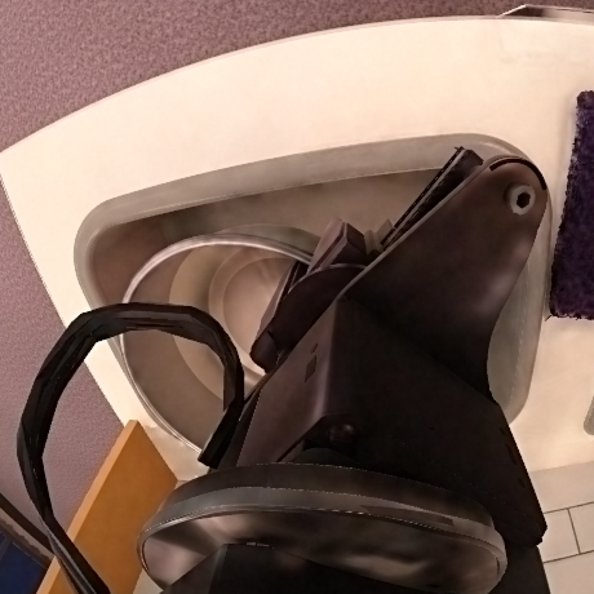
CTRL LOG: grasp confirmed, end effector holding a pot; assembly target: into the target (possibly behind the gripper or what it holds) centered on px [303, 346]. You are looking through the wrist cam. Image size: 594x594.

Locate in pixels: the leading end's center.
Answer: x=284, y=319
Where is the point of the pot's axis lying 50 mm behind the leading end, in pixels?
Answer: x=250, y=387
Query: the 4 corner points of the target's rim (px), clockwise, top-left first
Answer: x=68, y=234, x=534, y=158, x=505, y=434, x=175, y=444
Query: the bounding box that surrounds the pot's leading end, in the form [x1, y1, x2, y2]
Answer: [202, 232, 375, 388]
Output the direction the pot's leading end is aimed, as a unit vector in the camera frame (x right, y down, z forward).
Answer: [0.22, -0.49, 0.84]
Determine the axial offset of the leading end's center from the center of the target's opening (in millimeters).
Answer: 4 mm
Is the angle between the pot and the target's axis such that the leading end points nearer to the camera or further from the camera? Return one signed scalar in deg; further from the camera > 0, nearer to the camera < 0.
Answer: 1
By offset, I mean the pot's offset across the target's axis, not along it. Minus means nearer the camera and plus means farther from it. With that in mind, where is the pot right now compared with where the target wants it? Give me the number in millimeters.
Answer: -16 mm
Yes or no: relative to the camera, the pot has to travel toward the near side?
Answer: No
